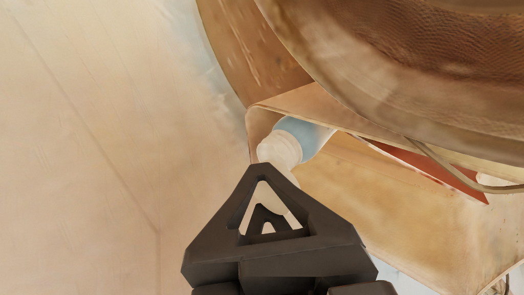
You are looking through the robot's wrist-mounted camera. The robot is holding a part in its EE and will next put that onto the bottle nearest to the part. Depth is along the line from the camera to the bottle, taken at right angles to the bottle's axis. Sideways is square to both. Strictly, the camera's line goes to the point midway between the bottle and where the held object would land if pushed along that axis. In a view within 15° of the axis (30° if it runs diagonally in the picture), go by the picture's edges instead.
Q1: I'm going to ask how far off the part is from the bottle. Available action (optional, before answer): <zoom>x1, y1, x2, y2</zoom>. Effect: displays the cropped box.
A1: <zoom>230, 90, 370, 230</zoom>
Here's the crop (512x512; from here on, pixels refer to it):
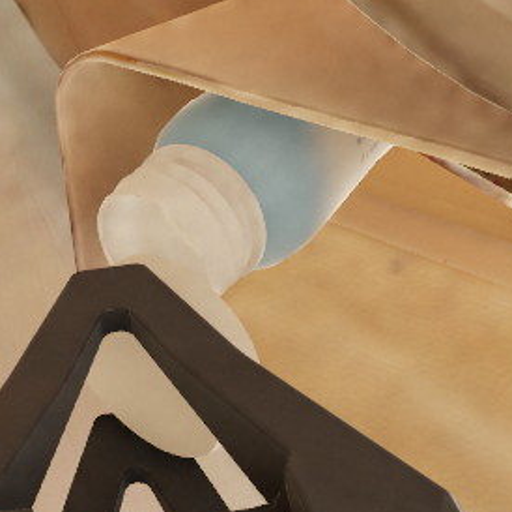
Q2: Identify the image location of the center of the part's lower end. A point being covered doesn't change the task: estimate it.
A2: (179, 336)
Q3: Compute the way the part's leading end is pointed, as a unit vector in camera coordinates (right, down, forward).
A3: [0.66, -0.49, 0.57]
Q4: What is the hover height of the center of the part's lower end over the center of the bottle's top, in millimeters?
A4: 17 mm
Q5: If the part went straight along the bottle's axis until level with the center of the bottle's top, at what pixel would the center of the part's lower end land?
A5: (223, 292)
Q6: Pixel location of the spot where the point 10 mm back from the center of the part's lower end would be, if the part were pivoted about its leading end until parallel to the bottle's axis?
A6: (149, 365)
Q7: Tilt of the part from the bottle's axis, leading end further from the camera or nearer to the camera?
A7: Nearer
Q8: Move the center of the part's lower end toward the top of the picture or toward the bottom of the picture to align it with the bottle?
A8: Up
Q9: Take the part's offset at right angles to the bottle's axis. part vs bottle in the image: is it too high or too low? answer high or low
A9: low
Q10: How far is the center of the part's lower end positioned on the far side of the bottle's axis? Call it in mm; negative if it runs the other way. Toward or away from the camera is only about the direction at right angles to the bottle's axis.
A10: -11
